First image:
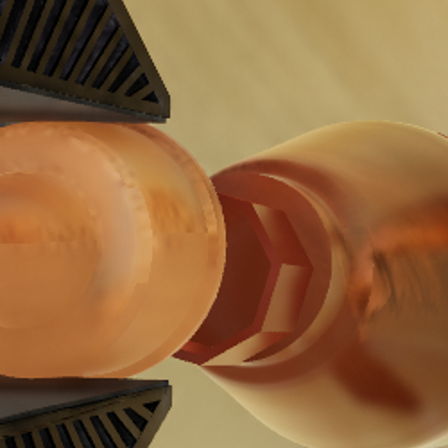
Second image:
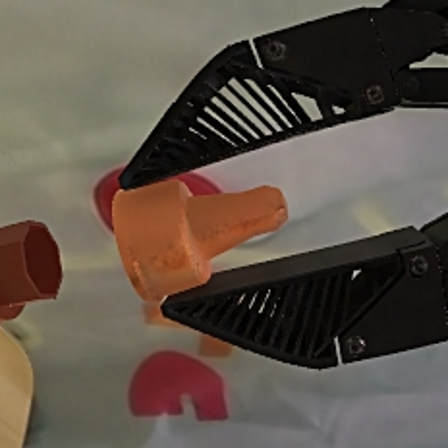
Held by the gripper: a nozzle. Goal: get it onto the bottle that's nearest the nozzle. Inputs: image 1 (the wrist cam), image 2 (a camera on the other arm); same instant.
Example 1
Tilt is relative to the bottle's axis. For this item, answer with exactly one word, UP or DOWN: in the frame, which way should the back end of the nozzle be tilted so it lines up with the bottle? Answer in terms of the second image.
DOWN
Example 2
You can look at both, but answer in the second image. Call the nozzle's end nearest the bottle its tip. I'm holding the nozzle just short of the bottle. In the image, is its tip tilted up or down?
Down
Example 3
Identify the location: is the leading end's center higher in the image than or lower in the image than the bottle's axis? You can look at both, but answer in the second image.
Lower
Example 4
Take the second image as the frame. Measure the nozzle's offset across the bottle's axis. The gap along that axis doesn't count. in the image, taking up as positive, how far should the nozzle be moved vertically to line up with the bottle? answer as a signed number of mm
+2 mm
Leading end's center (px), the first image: (100, 247)
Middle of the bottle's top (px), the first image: (193, 274)
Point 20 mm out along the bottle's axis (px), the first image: (132, 267)
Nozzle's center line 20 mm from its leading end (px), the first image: (14, 248)
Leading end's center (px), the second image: (136, 246)
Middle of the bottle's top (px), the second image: (42, 259)
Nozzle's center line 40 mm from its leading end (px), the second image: (277, 207)
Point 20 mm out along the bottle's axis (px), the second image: (104, 246)
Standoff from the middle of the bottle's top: 29 mm
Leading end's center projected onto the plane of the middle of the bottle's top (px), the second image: (44, 266)
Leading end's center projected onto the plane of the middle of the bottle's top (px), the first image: (193, 260)
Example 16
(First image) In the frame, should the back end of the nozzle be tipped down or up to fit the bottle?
up
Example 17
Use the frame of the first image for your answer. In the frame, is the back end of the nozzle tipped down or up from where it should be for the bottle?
down
